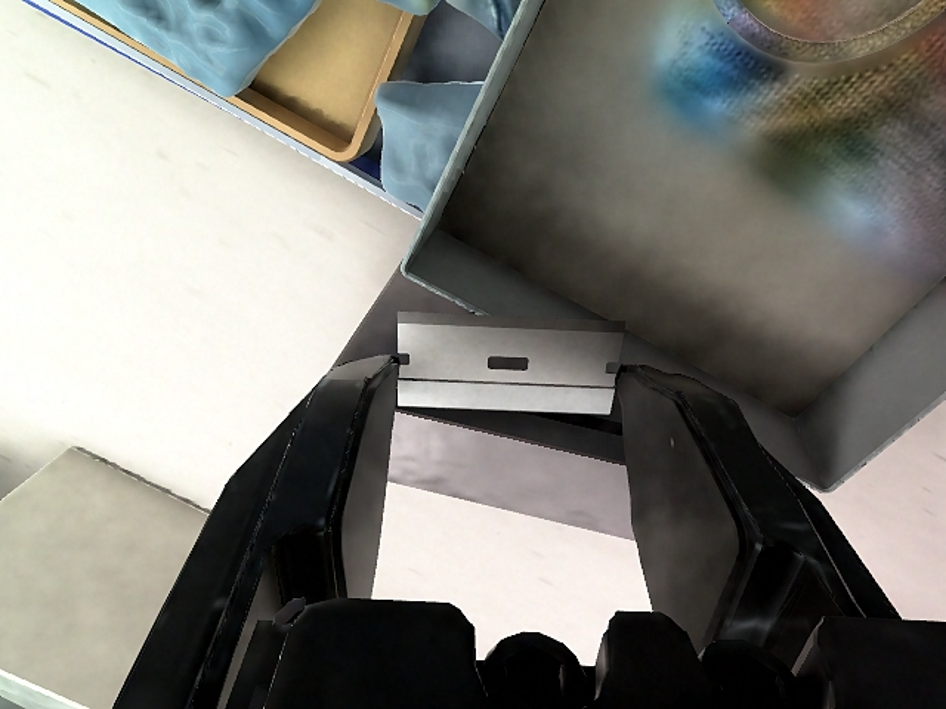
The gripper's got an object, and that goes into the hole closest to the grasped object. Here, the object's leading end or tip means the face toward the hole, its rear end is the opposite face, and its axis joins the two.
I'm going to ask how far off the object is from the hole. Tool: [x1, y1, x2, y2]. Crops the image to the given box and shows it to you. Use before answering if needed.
[160, 80, 750, 670]
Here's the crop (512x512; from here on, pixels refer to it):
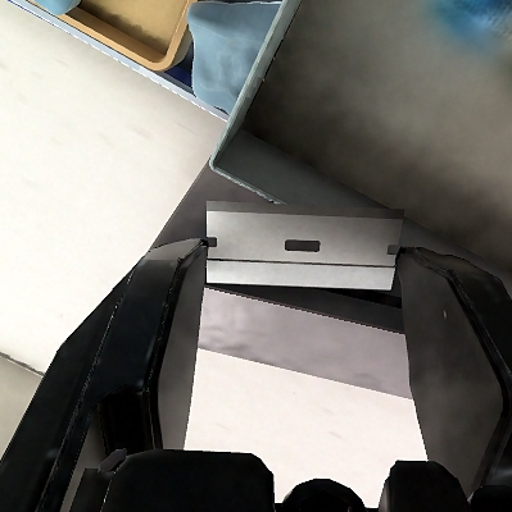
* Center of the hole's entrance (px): (367, 295)
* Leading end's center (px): (298, 286)
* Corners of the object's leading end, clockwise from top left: (207, 280), (389, 288), (390, 291), (206, 283)
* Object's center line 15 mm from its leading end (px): (304, 224)
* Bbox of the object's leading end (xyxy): [206, 280, 390, 291]
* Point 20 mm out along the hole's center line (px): (393, 220)
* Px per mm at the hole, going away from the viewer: 2.6
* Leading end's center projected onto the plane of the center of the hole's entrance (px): (295, 297)
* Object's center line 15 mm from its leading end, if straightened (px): (313, 226)
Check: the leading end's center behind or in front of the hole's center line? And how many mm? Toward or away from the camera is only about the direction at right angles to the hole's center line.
In front, 8.7 mm
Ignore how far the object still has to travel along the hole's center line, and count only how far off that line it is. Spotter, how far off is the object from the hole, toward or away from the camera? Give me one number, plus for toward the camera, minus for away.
+8.7 mm
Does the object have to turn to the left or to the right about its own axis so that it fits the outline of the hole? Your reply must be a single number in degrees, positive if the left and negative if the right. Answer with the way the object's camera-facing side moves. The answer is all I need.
8
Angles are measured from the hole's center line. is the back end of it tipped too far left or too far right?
left
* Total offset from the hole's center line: 17.2 mm
